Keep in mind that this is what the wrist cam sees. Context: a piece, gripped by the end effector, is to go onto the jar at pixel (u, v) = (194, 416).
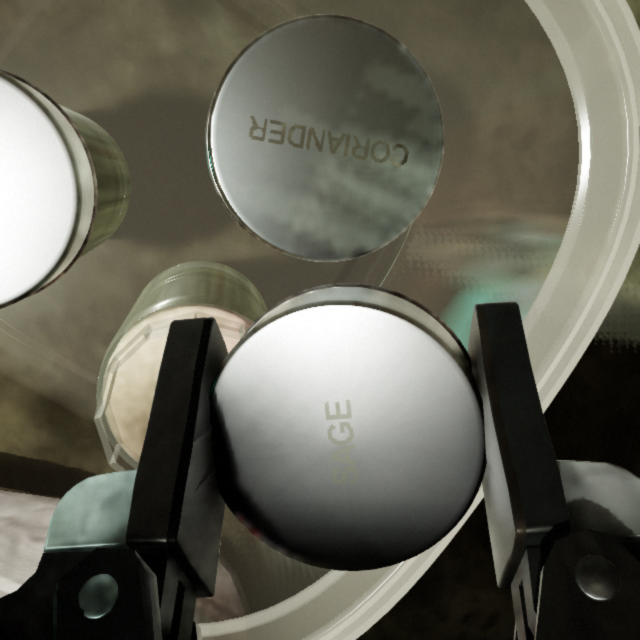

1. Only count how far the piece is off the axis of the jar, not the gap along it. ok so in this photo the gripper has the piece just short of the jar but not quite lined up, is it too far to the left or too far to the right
too far to the right
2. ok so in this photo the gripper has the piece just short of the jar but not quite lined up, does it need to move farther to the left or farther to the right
farther to the left
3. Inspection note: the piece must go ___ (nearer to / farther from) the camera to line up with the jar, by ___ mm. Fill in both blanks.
Farther from, 1.0 mm
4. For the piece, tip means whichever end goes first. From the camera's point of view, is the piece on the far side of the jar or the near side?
The near side
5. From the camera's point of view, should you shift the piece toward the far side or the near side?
The far side
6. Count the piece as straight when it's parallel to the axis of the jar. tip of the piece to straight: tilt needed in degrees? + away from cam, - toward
-3.8°
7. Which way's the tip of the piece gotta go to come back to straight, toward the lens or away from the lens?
Toward
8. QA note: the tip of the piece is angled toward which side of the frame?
Right
